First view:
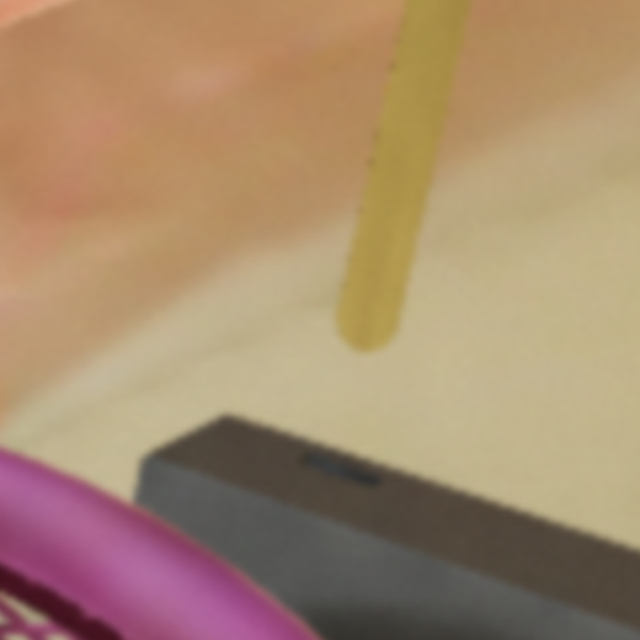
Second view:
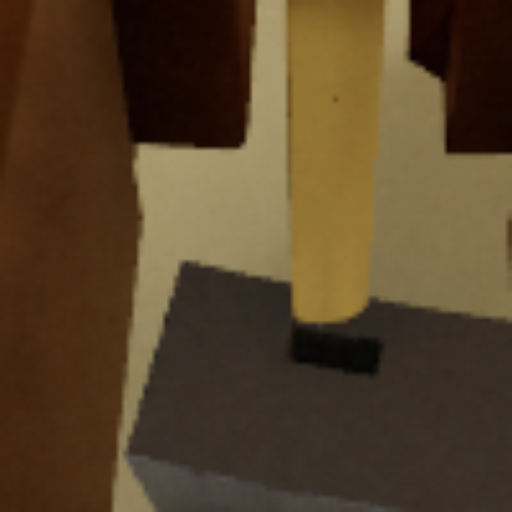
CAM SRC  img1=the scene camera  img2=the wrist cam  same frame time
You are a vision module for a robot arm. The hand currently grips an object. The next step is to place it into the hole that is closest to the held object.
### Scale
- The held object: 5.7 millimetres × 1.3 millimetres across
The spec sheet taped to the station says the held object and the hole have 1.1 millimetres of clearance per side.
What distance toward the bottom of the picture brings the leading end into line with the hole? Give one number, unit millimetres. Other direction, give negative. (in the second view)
0.2
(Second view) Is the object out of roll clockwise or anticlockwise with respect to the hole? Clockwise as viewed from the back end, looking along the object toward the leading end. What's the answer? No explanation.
Anticlockwise
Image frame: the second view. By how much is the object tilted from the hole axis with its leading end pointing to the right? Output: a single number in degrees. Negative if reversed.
0
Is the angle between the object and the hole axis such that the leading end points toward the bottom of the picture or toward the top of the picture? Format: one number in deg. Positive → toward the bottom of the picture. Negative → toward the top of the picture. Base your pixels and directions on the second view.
8
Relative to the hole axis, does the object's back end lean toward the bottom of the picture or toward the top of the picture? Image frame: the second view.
Up
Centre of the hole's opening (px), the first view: x=340, y=469
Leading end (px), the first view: x=360, y=349
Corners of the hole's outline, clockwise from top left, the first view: x=295, y=461, x=308, y=453, x=385, y=478, x=374, y=487
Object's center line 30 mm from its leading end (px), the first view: x=429, y=40
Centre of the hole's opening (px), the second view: x=333, y=350
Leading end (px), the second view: x=329, y=315
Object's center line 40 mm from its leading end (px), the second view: x=333, y=78
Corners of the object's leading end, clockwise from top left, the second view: x=297, y=312, x=358, y=304, x=361, y=317, x=299, y=326
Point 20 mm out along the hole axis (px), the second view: x=337, y=292
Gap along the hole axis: 12.2 mm
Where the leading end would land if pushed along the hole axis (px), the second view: x=327, y=348
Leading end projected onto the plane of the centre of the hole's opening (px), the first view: x=335, y=467
